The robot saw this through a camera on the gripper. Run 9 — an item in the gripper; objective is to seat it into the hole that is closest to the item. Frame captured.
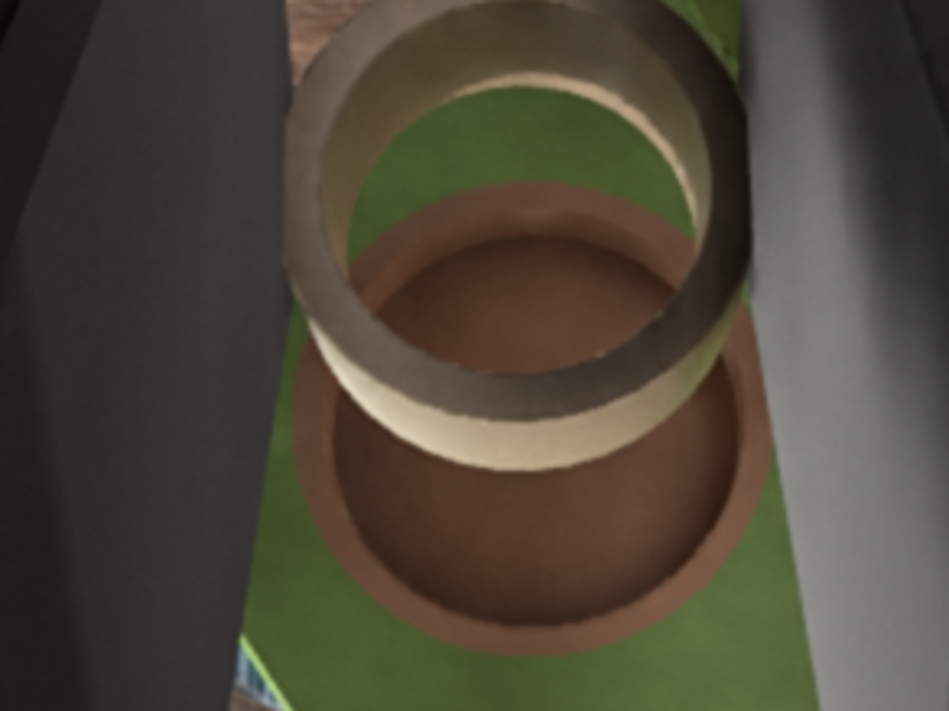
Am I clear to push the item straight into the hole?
Yes. It's lined up and straight, so push it straight in.
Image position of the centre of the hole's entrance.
(532, 413)
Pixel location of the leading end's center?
(521, 252)
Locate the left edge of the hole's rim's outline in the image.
(320, 414)
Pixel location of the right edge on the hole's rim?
(745, 412)
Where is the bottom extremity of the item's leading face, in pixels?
(521, 472)
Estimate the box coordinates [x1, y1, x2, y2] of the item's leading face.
[301, 45, 743, 470]
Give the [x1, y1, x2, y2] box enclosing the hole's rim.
[320, 208, 744, 627]
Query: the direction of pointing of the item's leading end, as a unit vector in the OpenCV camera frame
[0.01, 0.26, 0.97]
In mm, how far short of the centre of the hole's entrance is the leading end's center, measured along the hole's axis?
Hard to tell from nearly end-on: roughly 24 to 39 mm. A look from the side would settle it.
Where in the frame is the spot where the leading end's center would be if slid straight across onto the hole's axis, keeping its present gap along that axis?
(512, 286)
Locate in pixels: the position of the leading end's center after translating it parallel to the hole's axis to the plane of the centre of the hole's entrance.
(538, 387)
